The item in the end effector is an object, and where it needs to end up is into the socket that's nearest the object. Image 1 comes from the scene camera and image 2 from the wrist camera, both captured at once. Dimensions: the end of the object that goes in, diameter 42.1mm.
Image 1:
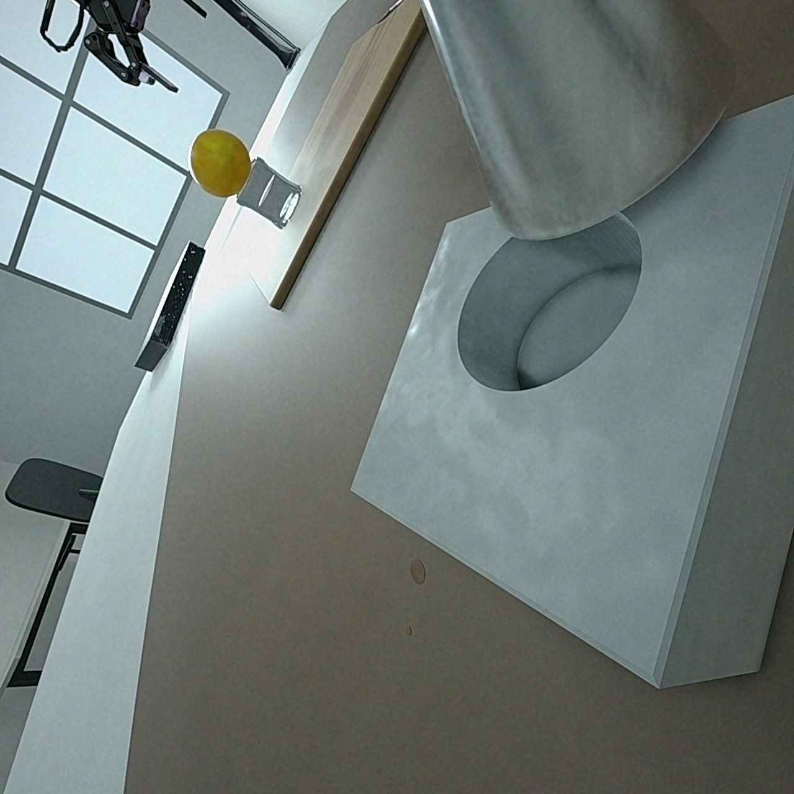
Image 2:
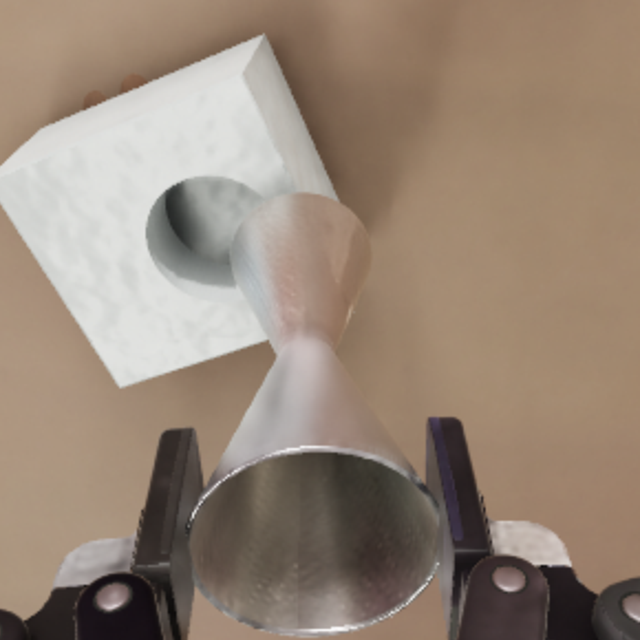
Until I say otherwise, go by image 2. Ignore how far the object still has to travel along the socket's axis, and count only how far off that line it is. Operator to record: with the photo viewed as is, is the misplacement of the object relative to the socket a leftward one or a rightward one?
Rightward
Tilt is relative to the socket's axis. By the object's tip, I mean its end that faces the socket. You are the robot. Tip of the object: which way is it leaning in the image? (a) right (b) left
b
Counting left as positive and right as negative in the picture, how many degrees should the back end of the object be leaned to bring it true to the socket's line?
6.4°
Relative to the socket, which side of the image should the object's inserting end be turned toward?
Right
